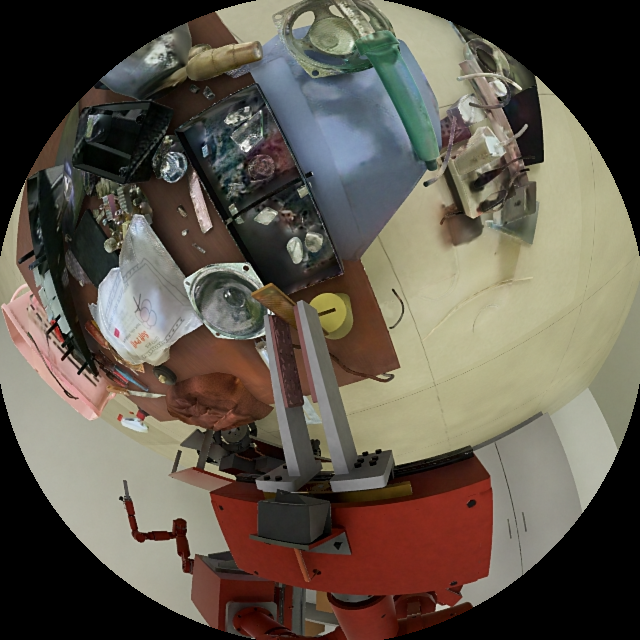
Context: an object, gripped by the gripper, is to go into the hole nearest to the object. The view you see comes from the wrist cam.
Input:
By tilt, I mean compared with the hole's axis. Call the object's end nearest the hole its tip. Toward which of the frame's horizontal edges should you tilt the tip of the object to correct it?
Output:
Toward the top edge
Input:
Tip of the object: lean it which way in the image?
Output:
Left
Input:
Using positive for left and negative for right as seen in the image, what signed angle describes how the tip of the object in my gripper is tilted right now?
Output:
-7°
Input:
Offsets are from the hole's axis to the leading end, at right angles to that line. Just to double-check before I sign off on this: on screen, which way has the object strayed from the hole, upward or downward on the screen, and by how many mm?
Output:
Downward, 20.5 mm
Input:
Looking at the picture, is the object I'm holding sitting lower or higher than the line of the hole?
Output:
lower
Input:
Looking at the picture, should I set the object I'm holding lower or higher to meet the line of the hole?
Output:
higher
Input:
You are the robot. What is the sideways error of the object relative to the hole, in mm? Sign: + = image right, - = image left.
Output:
-3.2 mm
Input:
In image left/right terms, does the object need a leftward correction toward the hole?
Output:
No
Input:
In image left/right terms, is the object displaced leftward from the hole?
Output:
Yes
